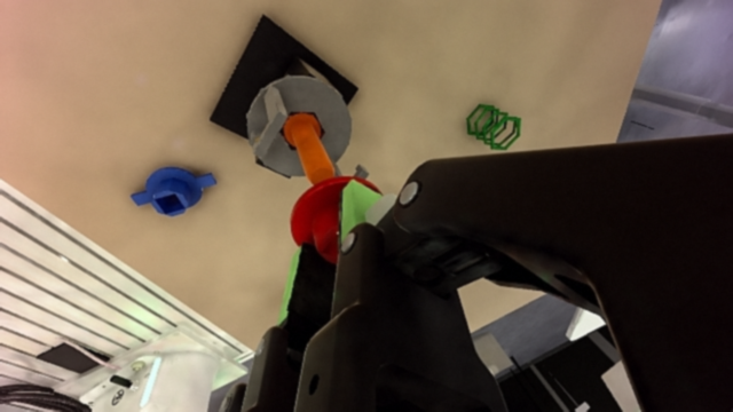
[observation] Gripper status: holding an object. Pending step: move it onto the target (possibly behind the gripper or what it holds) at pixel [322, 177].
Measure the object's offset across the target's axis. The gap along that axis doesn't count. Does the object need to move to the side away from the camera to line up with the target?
No
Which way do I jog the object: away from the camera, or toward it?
toward
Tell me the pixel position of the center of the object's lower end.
(339, 217)
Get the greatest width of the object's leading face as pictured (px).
98
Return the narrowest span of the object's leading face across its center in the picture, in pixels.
74
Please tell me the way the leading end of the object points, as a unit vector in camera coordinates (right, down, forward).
[-0.29, -0.58, 0.76]
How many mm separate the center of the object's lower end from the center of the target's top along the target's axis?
27 mm
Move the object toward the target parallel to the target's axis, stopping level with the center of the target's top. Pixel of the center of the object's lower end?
(325, 184)
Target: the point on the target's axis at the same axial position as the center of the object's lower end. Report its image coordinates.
(336, 210)
